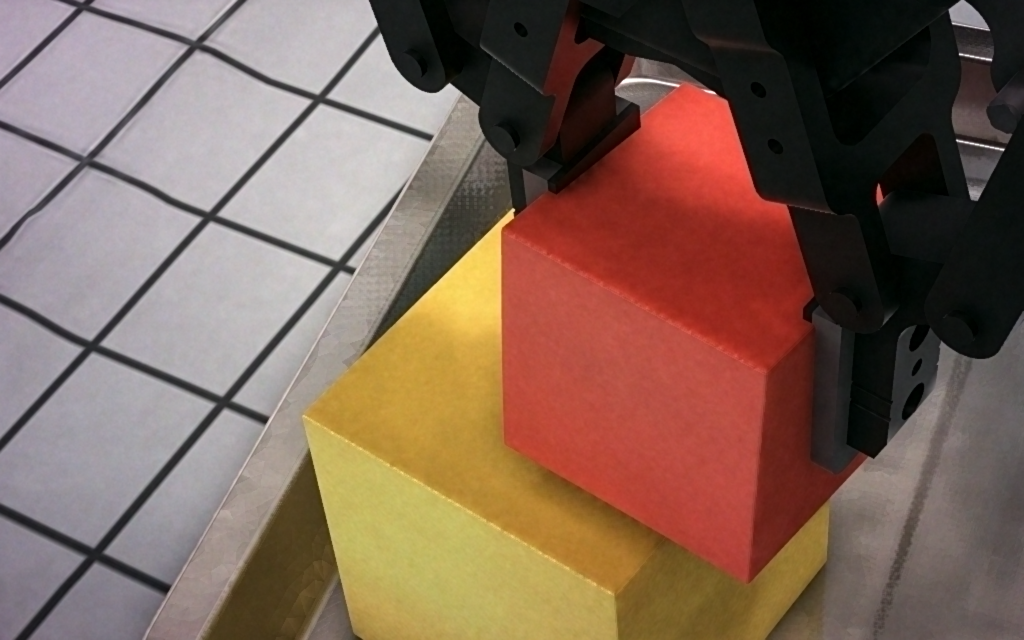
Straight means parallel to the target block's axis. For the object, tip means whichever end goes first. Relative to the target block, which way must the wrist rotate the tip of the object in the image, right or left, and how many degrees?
Right, 3.9 degrees
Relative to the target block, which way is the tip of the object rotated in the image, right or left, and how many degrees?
Left, 3.9 degrees
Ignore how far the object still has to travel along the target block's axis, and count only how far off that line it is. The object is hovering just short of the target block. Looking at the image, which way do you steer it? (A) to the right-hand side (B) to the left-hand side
B
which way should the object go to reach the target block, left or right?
left
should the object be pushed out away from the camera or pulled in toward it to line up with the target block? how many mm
pushed out away from the camera, 17.7 mm
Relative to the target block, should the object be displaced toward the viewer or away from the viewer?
Away from the viewer
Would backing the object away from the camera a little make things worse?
No
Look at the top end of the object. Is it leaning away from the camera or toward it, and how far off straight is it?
Away from the camera, 5.1 degrees
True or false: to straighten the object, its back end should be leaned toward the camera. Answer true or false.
true
